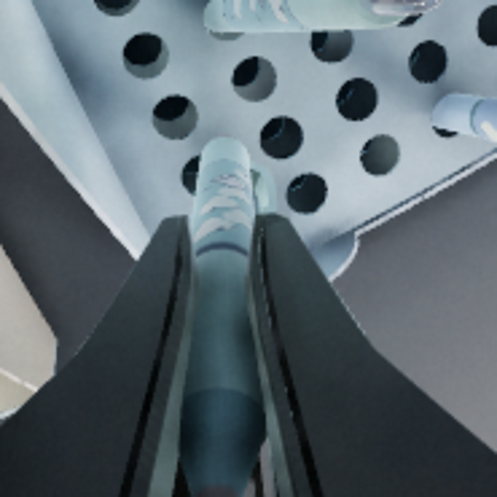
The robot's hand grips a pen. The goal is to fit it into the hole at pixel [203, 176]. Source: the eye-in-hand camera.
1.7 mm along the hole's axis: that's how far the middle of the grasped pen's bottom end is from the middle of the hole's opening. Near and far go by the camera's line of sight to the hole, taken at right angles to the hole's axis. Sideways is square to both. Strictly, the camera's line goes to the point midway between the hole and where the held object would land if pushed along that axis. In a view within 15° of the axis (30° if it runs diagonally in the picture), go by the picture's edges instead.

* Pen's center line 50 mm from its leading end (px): (223, 203)
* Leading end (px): (225, 149)
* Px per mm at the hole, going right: 3.9
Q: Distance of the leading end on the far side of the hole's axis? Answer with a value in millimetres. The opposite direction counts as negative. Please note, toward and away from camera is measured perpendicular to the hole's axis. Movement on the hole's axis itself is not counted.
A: -4.8
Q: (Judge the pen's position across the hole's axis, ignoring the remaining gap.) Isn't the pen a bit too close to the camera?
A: Yes
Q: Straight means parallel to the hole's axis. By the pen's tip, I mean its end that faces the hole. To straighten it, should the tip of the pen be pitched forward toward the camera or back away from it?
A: The tip should be pitched forward toward the camera.
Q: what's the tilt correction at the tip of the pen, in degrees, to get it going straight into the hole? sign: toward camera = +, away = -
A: +6°
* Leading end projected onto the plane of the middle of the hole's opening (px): (224, 147)
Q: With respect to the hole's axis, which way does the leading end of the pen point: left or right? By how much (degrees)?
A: Right, 6°
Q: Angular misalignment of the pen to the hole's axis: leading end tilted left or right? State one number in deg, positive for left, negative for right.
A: -6
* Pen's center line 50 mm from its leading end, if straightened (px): (262, 217)
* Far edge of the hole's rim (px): (213, 196)
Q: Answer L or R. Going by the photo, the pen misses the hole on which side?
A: R
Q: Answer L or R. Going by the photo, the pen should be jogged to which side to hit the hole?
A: L
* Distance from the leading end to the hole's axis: 9.1 mm
